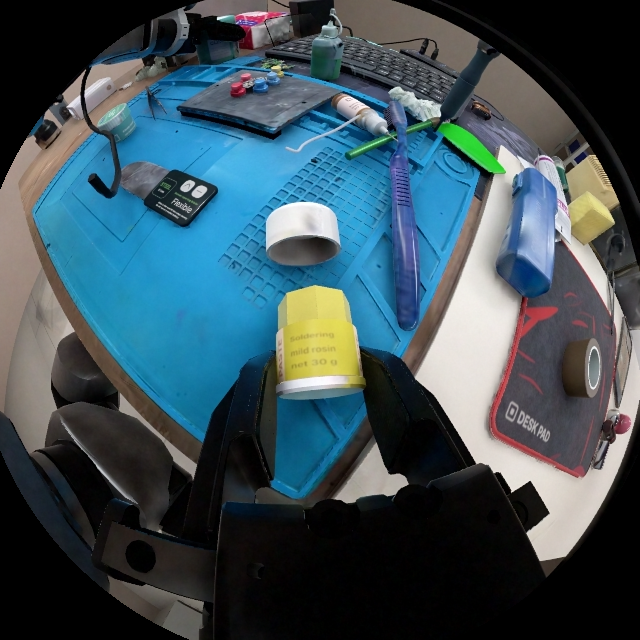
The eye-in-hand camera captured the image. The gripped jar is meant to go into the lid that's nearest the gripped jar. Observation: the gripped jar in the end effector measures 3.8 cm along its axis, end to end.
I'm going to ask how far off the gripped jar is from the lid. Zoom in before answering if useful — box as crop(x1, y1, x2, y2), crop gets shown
crop(190, 170, 440, 420)
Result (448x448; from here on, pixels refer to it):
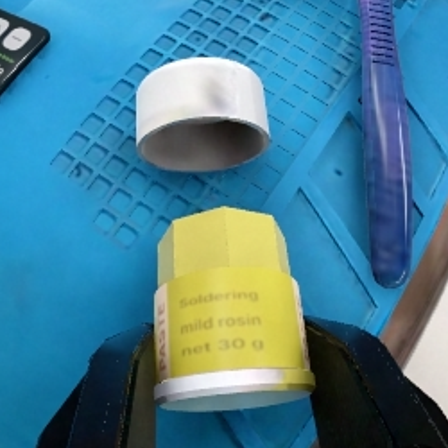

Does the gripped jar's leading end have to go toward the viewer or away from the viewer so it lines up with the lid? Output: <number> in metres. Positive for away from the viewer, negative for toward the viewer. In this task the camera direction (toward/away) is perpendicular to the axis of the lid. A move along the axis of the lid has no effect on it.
0.001

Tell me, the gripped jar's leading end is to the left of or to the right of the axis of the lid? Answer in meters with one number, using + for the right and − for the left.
0.003

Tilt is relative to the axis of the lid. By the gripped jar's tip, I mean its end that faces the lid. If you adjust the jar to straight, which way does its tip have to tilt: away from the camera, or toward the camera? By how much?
Toward the camera, 16 degrees
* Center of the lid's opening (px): (203, 148)
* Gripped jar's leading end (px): (221, 241)
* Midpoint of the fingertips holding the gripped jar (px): (227, 328)
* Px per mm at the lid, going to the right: 3.9
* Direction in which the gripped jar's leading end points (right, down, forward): [-0.09, -0.91, 0.41]
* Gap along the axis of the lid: 0.025 m
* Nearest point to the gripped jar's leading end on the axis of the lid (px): (210, 243)
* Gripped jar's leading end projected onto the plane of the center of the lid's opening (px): (213, 145)
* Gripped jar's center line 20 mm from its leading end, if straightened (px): (228, 324)
